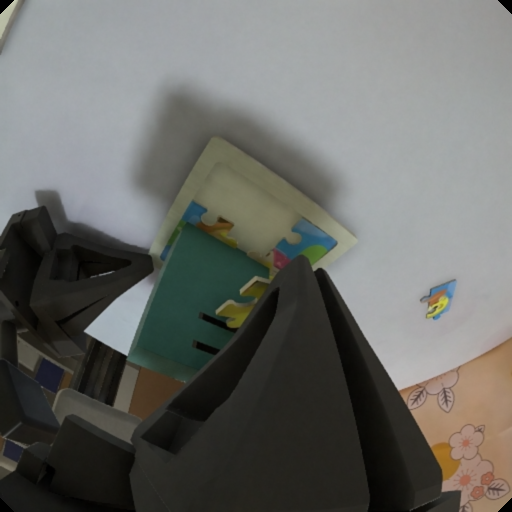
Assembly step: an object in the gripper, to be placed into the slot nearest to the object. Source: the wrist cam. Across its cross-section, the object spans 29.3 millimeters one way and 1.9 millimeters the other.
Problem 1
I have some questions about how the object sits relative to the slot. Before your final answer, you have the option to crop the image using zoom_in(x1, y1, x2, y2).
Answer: zoom_in(170, 260, 290, 380)
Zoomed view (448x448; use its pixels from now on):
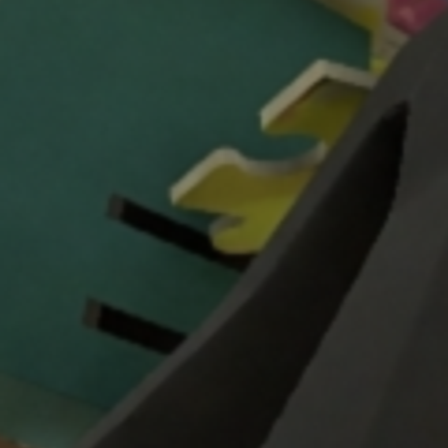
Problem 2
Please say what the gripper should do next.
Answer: Roll the object 16° clockwise, as seen from its rear end. Move the object 1 mm down in the image. Then slide it straight in.
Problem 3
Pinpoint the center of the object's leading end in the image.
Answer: [228, 245]
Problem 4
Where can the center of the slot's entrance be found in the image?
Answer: [224, 253]
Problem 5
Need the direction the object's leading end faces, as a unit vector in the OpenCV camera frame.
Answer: [-0.60, 0.57, 0.56]
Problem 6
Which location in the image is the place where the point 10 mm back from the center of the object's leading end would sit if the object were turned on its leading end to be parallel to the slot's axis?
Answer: [270, 215]
